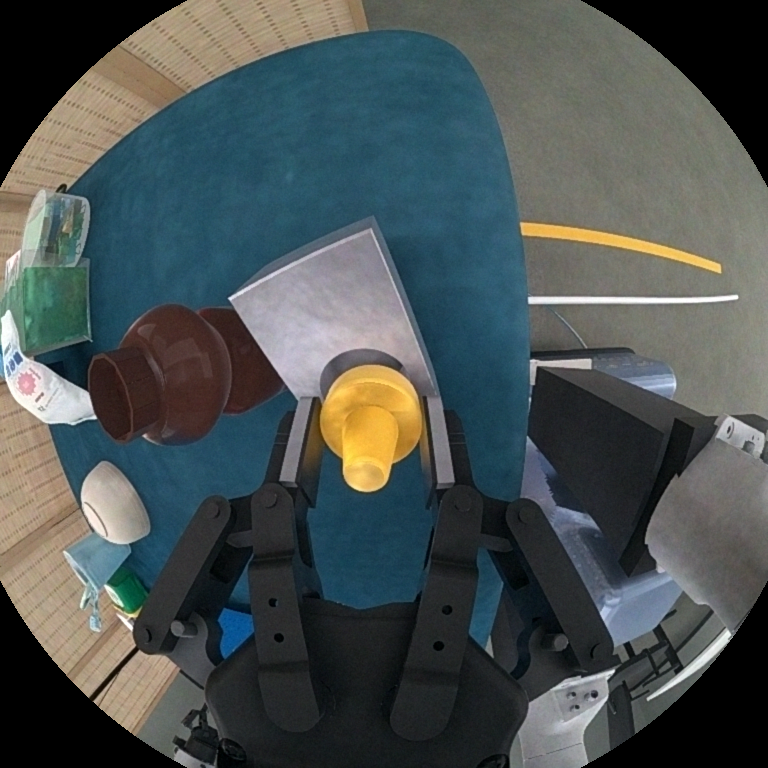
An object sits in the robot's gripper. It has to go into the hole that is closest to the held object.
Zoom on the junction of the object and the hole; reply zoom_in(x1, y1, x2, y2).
zoom_in(290, 320, 530, 560)
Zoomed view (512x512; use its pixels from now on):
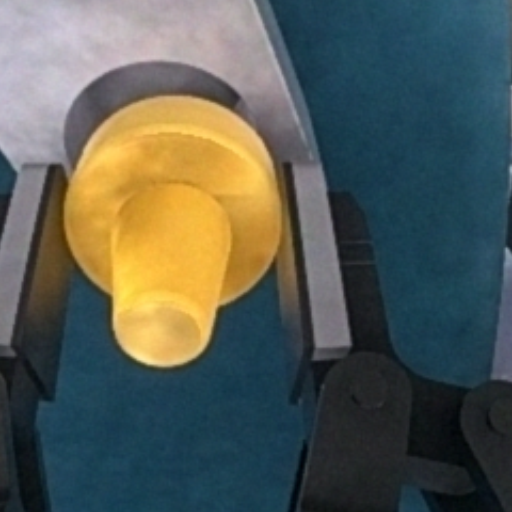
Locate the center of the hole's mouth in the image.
[159, 144]
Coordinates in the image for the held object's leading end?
[176, 185]
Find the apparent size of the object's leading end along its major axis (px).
194 px
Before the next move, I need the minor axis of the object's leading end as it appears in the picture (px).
172 px
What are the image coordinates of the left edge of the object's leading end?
[80, 180]
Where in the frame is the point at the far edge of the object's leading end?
[172, 266]
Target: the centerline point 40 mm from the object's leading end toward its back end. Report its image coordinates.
[163, 313]
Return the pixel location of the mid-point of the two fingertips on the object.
[171, 217]
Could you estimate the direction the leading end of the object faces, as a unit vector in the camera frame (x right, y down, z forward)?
[0.01, -0.39, 0.92]
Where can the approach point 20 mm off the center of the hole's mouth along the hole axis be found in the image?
[156, 214]
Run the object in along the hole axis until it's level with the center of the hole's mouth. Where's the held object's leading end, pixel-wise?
[176, 159]
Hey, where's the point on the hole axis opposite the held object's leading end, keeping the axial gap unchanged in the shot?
[158, 170]
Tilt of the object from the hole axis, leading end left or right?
right
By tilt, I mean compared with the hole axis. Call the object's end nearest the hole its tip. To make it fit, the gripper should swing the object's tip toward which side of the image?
Left
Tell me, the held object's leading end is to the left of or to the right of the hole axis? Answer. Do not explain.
right
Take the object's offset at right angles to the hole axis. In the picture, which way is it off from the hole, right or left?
right
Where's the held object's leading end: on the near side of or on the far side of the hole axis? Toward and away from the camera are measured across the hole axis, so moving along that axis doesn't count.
far side
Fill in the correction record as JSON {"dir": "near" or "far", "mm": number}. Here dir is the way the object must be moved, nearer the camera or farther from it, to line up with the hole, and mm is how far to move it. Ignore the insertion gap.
{"dir": "near", "mm": 3.9}
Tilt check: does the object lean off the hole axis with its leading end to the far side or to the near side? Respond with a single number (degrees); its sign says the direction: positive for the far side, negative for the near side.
15
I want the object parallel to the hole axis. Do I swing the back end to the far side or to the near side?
far side
